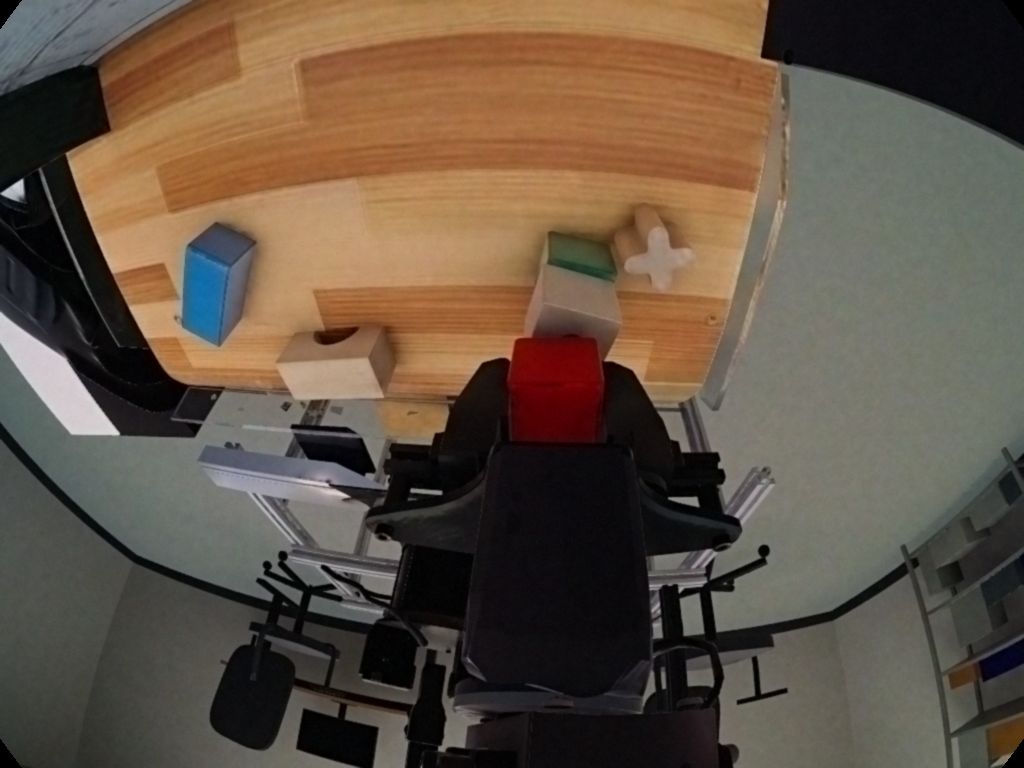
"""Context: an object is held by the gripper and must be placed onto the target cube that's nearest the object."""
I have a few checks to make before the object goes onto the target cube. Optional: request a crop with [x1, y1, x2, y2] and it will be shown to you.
[480, 270, 680, 470]
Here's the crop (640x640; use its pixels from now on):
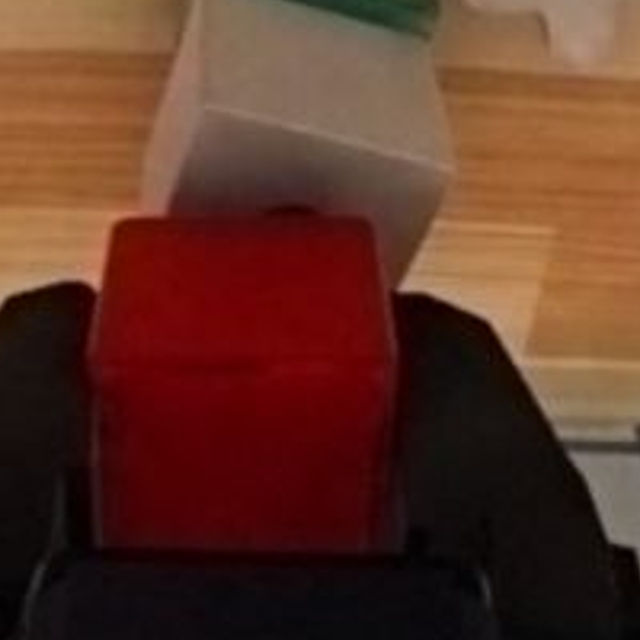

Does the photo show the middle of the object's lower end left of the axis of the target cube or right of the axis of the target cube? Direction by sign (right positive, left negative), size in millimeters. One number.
-6.2

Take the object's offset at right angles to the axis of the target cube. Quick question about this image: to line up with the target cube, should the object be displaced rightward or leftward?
It should be displaced rightward.

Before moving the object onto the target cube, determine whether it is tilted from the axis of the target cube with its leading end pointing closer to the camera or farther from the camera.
Farther

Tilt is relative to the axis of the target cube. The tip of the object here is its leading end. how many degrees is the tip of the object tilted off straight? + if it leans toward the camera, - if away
-9.2°

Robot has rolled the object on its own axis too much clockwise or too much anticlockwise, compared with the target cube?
anticlockwise

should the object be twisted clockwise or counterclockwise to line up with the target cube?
clockwise

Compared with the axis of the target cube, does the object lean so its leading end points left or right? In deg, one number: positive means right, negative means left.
0.2

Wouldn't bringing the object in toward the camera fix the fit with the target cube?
Yes

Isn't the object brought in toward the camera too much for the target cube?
No

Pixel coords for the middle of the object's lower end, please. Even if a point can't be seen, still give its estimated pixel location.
(242, 325)

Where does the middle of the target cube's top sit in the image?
(291, 238)

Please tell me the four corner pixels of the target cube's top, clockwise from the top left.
(200, 103), (463, 172), (368, 355), (130, 301)

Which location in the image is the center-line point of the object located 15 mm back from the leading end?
(242, 402)

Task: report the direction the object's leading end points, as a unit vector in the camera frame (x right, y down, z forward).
[0.08, -0.57, 0.81]

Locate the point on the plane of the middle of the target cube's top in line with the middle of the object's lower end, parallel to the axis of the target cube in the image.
(241, 294)
